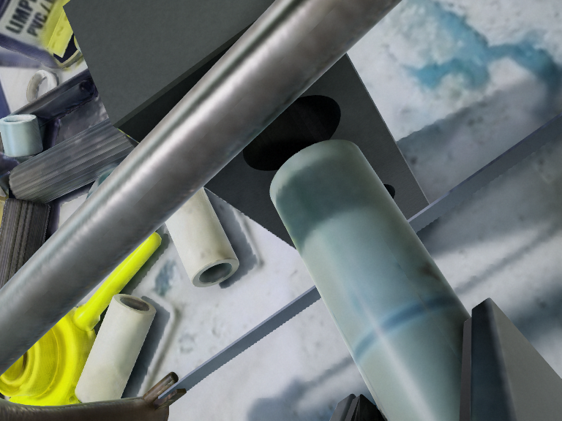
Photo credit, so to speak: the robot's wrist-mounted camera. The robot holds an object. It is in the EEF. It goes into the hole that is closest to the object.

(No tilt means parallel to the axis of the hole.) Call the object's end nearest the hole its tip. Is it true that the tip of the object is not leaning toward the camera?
Yes
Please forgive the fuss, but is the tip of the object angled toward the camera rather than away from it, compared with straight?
No
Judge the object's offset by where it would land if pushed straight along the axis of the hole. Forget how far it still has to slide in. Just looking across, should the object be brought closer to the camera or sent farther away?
closer
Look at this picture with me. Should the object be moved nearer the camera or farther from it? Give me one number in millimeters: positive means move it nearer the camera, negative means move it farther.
+5 mm
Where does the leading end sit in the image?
(315, 175)
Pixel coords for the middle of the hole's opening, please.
(292, 135)
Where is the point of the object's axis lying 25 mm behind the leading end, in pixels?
(363, 257)
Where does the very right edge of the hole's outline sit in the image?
(339, 106)
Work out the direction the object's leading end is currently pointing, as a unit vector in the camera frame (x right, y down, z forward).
[-0.38, -0.74, 0.55]
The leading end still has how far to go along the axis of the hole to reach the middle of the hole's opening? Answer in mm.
10 mm
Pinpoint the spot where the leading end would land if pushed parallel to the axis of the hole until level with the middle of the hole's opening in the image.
(297, 144)
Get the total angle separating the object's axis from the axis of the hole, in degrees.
6
